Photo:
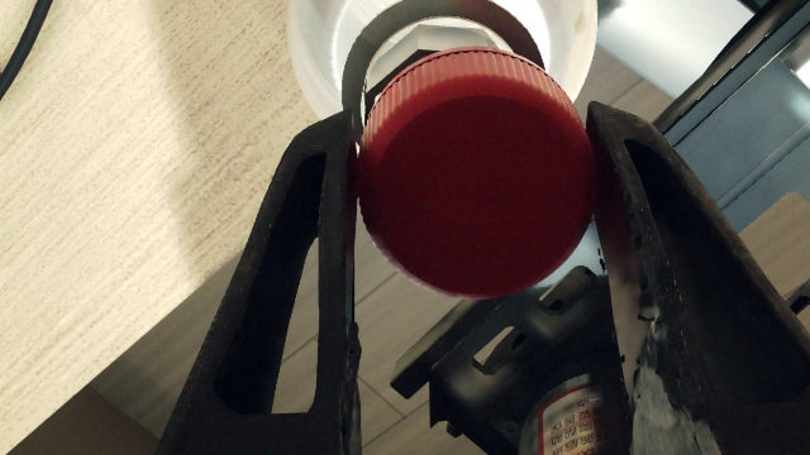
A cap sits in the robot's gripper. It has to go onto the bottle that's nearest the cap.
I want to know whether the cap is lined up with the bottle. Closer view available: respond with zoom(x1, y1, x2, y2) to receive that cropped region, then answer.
zoom(240, 0, 610, 370)
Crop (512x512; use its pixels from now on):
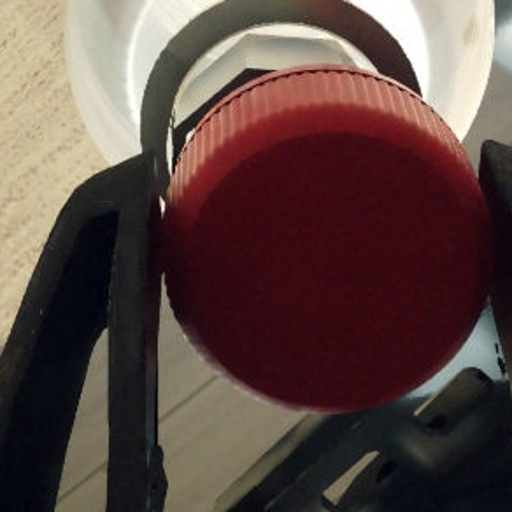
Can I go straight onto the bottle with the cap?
Not yet. Tilt the cap's tail end 4 degrees further from the camera, pivoting on its leading end. Shift the cap 3.4 mm to the left and 1.4 mm nearer to the camera. Then push it straight on.
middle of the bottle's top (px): (284, 180)
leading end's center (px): (319, 215)
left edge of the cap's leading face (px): (167, 228)
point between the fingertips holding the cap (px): (320, 194)
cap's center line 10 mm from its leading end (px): (325, 248)
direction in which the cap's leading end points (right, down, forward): [0.01, -0.39, 0.92]
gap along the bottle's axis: 6.7 mm
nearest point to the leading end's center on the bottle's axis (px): (285, 205)
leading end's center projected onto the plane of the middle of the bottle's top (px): (317, 190)
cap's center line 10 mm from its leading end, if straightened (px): (324, 256)
